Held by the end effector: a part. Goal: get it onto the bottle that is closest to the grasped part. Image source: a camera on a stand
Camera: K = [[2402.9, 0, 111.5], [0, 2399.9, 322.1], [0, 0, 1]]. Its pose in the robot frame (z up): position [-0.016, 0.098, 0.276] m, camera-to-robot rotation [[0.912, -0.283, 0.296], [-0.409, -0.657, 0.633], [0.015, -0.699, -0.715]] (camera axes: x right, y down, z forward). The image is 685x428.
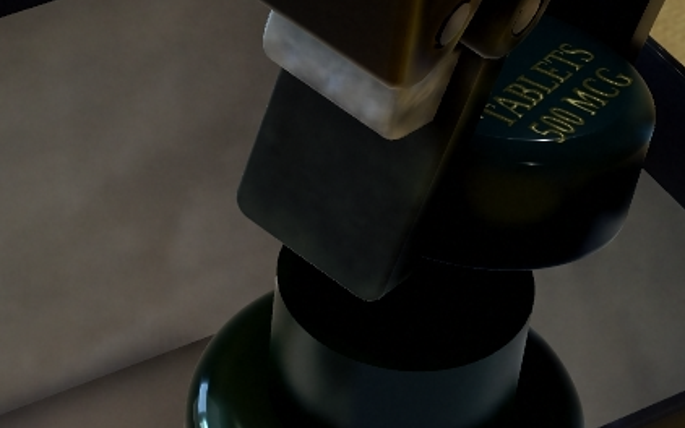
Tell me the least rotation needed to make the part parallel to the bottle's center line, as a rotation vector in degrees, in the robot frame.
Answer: [7, -9, 0]
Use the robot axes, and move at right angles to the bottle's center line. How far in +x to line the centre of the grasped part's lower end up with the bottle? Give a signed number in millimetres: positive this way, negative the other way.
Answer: -11.4
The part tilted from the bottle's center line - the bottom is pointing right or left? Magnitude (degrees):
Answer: 4° left
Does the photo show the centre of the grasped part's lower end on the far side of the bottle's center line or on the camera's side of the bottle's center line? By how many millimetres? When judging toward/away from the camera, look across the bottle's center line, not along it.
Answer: 12.4 mm to the far side
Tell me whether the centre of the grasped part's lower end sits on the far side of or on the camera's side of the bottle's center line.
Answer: far side
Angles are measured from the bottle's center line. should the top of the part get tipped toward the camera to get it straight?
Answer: yes
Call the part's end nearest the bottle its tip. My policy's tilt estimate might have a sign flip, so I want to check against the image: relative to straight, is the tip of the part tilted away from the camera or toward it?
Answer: The tip is tilted toward the camera.
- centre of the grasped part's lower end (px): (464, 181)
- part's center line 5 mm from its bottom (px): (473, 146)
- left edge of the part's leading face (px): (304, 149)
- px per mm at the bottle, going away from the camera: 5.8
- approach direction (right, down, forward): [-0.02, 0.70, 0.72]
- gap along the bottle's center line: 5.4 mm
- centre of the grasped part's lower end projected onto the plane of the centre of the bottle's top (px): (459, 214)
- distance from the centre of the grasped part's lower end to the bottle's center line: 13.5 mm
